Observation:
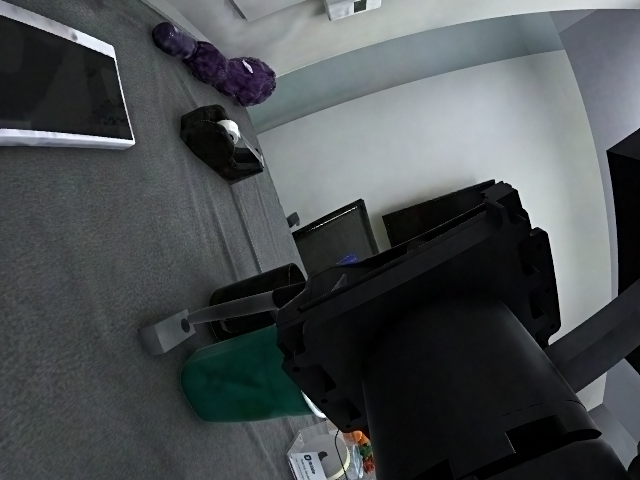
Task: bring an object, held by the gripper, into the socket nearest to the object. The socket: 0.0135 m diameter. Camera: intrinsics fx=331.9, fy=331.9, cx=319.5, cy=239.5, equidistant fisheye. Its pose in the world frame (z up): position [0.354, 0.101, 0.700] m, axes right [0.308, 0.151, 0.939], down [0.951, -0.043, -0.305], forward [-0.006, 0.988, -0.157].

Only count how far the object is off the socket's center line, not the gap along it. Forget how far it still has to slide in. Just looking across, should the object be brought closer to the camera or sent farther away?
farther away
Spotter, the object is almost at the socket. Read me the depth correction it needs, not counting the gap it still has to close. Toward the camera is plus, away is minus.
-4.2 mm
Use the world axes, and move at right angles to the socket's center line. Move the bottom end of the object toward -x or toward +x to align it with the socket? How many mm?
+x, 5.0 mm
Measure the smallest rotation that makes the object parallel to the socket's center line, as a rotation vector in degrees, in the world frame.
[-21, 2, 0]
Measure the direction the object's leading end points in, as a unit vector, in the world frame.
[0.04, 0.35, -0.93]
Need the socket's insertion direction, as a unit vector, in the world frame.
[0.00, 0.00, -1.00]
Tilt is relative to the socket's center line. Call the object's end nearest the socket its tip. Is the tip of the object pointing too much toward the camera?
No
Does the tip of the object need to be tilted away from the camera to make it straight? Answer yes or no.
no
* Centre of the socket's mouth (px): (185, 325)
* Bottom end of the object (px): (190, 319)
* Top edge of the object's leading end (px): (189, 314)
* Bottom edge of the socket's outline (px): (187, 332)
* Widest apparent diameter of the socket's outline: 15 px
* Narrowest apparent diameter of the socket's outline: 8 px
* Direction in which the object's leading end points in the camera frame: [-0.81, 0.31, 0.50]
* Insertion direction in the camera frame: [-0.94, 0.31, 0.16]
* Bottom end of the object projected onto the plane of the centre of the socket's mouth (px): (181, 321)
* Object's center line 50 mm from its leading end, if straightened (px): (238, 306)
